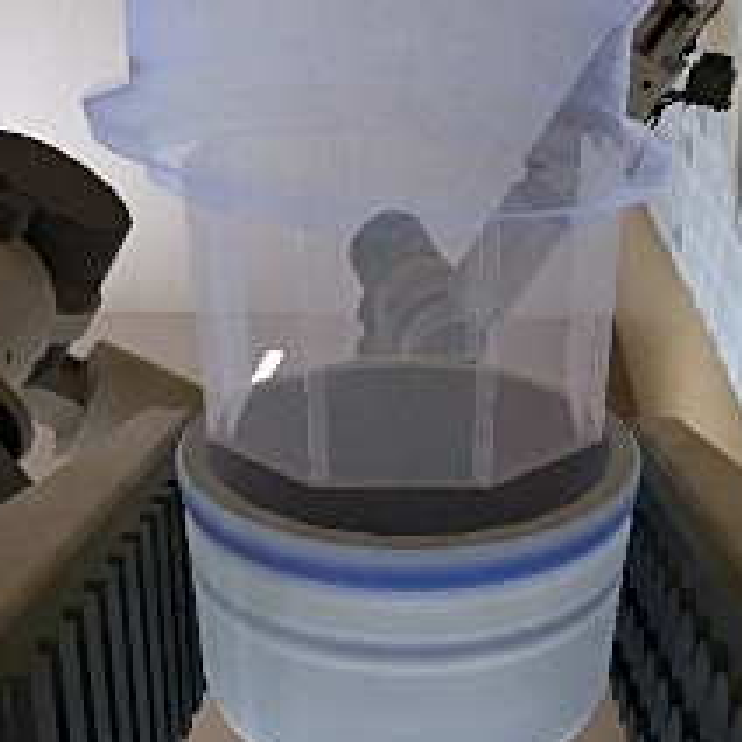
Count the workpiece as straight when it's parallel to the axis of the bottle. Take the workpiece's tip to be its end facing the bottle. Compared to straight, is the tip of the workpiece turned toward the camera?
Yes

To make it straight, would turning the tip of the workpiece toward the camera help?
No

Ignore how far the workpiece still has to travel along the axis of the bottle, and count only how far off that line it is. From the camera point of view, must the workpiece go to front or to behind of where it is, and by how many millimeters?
To front, 1.6 mm
